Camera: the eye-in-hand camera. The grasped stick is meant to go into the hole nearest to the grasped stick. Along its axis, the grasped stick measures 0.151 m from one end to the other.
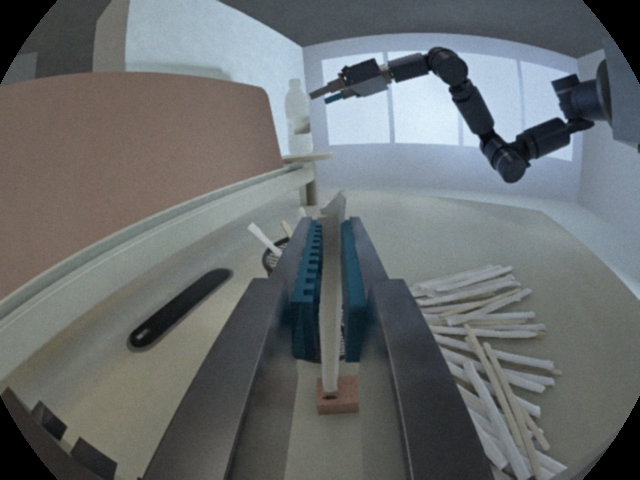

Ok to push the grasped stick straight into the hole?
No. Tilt the grasped stick's rear end 3 degrees to the left and 10 degrees further from the camera, pivoting on its bottom. Shift the grasped stick 1.0 mm to the left and 4.5 mm nearer to the camera. Then guide it straight in.

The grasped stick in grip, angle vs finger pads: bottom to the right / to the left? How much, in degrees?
0 degrees
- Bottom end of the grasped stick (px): [330, 391]
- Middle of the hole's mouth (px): [329, 397]
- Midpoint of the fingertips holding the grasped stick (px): [330, 239]
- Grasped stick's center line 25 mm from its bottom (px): [330, 377]
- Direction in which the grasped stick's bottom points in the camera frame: [0.03, 0.84, 0.54]
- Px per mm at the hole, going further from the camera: 1.1
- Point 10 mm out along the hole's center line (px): [328, 390]
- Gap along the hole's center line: 2.4 mm
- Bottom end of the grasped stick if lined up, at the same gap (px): [329, 396]
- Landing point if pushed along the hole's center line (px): [330, 392]
